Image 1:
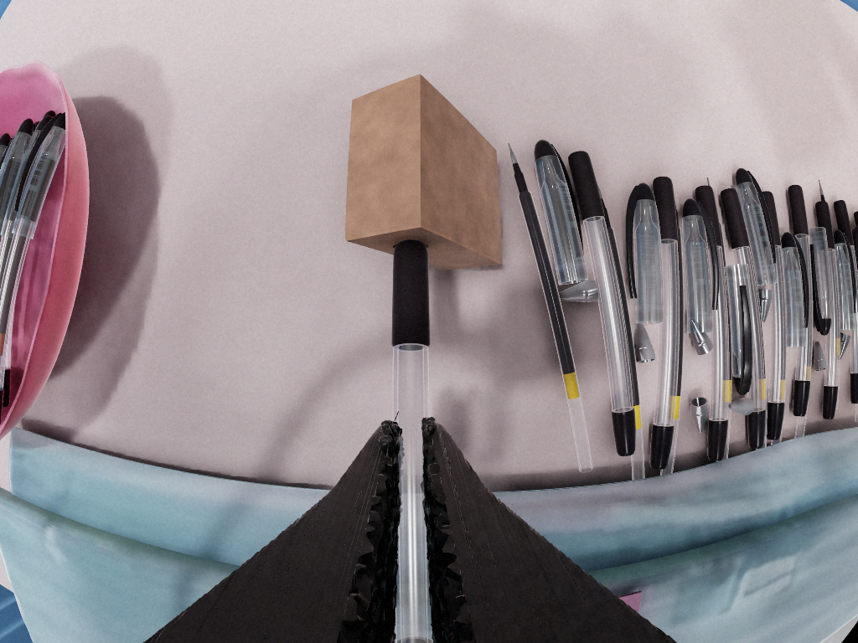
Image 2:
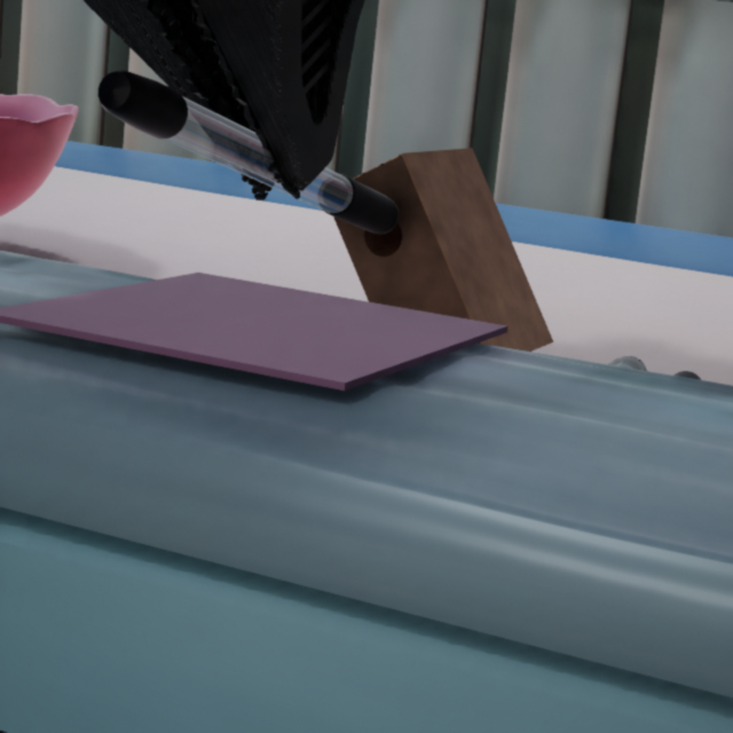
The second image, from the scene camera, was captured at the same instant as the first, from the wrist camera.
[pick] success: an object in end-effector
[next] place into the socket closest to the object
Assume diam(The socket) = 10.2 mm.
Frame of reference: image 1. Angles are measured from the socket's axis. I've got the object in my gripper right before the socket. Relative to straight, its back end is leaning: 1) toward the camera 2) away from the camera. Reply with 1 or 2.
1
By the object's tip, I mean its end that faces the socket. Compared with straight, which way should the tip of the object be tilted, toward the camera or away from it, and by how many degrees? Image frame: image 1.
Toward the camera, 14°
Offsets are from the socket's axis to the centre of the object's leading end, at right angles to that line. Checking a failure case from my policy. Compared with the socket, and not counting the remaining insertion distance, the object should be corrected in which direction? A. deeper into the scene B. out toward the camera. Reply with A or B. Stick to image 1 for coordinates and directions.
A
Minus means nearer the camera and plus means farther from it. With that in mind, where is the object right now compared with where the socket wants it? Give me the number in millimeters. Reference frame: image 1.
-5 mm
